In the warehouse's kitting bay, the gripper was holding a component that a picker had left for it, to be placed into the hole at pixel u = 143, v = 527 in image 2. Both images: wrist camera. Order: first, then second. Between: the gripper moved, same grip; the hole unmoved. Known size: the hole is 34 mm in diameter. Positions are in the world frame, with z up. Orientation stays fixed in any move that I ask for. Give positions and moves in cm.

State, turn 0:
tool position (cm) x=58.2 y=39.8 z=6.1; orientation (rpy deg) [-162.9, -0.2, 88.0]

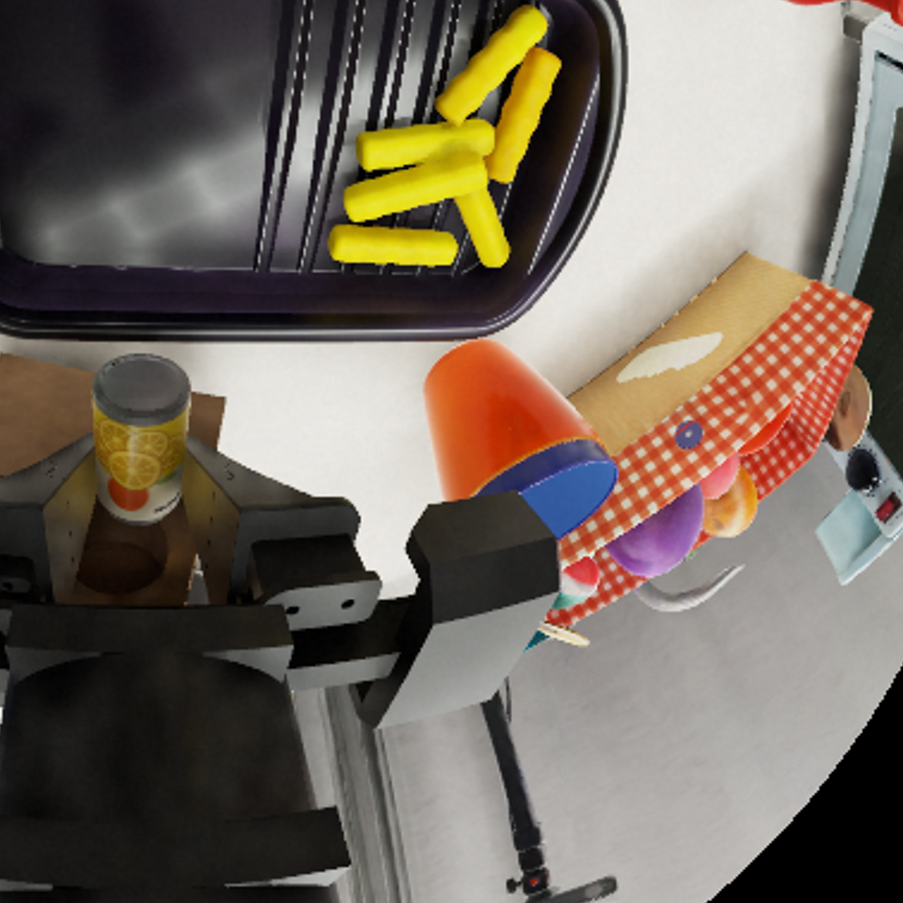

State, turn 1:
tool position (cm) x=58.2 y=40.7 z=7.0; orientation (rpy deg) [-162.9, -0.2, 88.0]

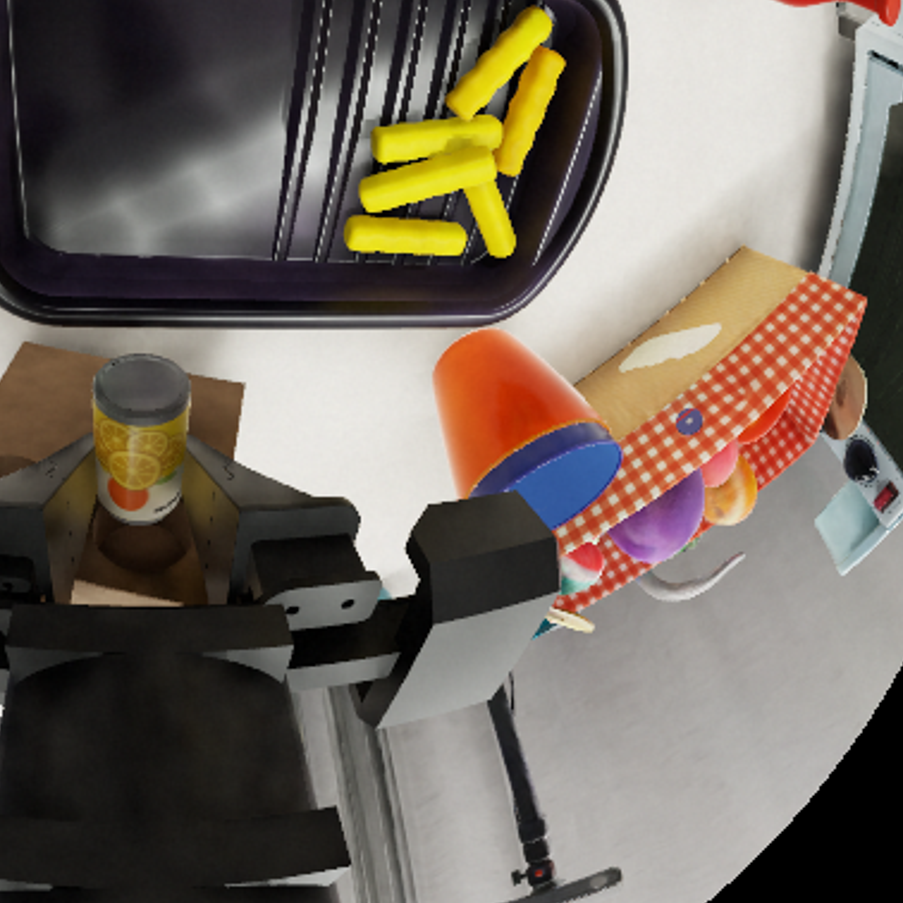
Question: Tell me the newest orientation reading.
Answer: [-162.9, -0.2, 88.0]
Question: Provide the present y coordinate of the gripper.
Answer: 40.7 cm
